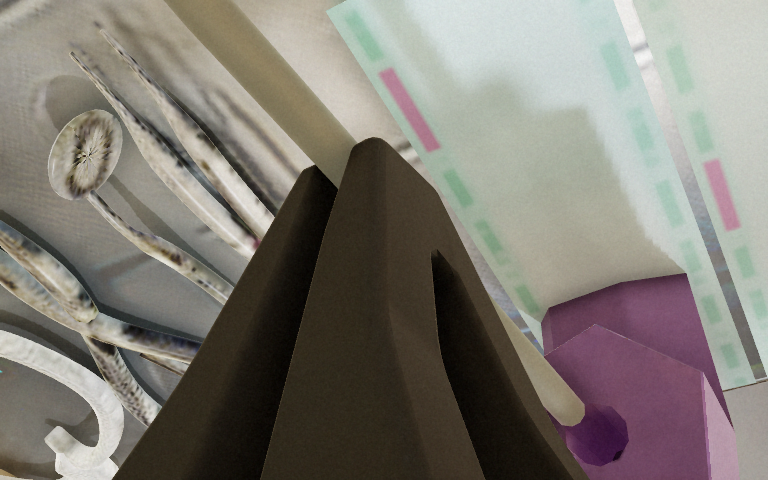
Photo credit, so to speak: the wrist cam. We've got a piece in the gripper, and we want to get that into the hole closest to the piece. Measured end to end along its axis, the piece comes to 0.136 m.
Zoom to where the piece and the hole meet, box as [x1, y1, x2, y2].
[510, 320, 660, 470]
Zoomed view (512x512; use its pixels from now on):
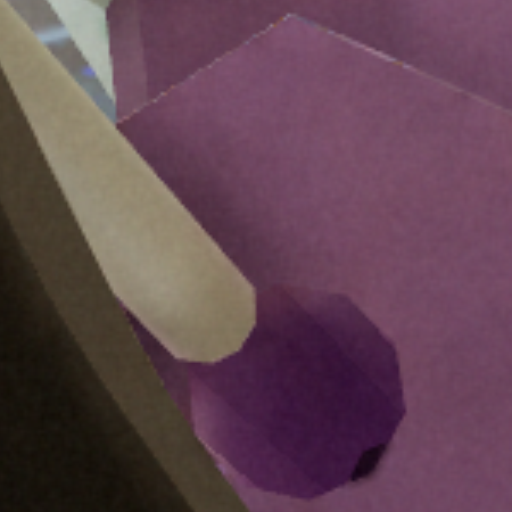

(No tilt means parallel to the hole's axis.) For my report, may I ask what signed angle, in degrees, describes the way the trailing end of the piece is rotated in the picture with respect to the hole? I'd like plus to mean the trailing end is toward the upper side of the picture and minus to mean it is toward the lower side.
+10.6°

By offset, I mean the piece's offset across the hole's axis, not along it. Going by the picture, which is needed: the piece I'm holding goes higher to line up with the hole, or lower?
lower

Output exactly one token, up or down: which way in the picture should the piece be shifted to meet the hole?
down

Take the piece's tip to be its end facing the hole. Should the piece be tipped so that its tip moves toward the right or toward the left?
Its tip should move toward the left.

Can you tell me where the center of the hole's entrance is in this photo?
[294, 389]

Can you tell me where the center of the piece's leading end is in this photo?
[211, 320]

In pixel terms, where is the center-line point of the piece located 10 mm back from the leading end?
[126, 225]

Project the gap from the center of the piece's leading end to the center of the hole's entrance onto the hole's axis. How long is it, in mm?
7.2 mm

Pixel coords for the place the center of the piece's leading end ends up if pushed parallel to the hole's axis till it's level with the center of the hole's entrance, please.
[253, 360]

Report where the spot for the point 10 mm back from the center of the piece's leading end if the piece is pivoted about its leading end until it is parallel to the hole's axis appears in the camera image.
[147, 258]
